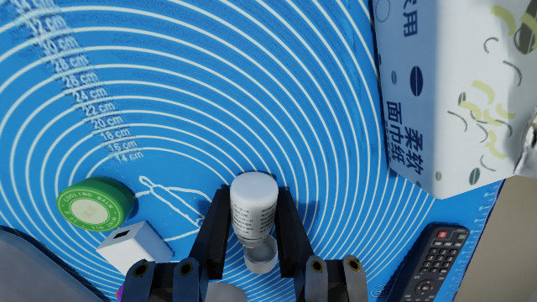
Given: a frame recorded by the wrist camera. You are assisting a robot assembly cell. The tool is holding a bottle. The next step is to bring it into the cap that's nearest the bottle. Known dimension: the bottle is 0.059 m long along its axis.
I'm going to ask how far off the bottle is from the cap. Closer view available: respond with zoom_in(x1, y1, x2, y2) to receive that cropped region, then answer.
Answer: zoom_in(190, 140, 340, 290)
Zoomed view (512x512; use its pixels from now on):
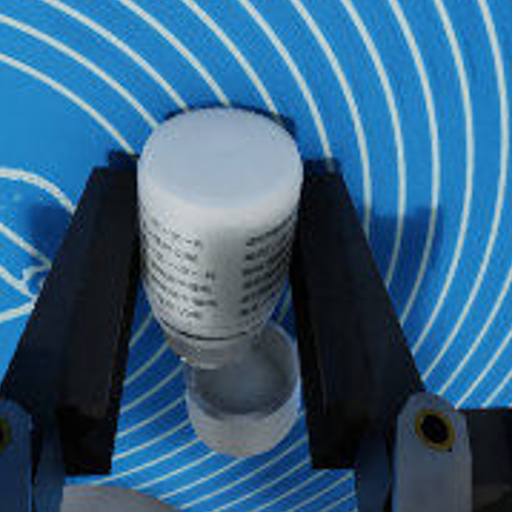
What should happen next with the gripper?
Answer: Swing the bottle's tail end 5 degrees to the left and 5 degrees away from the viewer, pivoting on its leading end. Shift the bottle 7.3 mm to the right and 2.7 mm toward the viewer. Then guide it straight in.
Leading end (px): x=211, y=323
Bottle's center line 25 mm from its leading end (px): x=215, y=257
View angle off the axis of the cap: 37 degrees
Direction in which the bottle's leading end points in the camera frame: [-0.09, 0.88, 0.46]
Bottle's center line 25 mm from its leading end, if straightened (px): x=205, y=251
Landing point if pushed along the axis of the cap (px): x=214, y=357
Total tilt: 7 degrees
